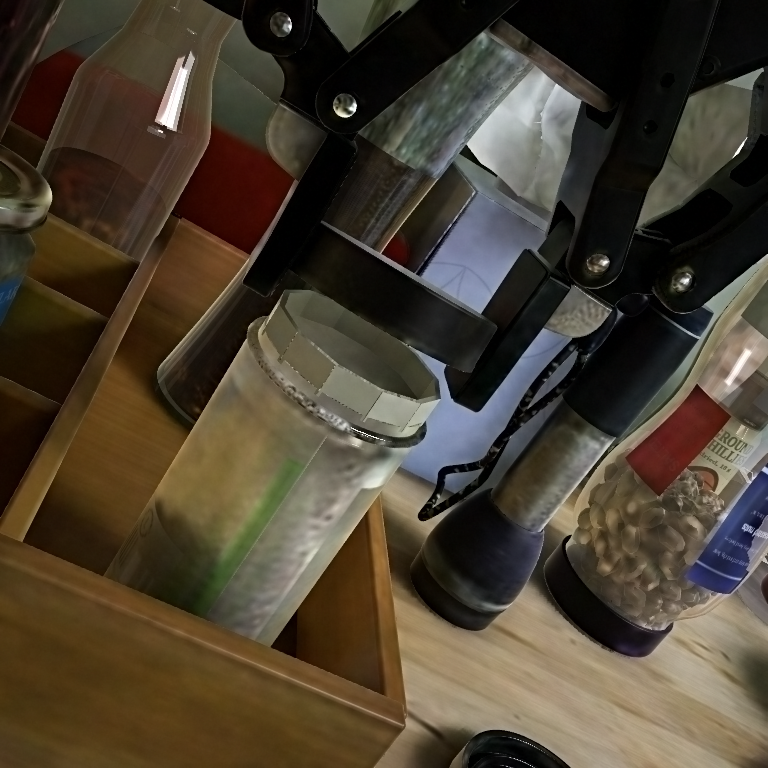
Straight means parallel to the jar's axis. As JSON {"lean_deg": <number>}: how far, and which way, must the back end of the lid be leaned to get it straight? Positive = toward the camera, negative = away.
{"lean_deg": 11}

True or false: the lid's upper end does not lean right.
true

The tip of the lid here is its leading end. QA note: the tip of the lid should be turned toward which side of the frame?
Left

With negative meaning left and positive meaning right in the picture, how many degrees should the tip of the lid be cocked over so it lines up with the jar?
-3°
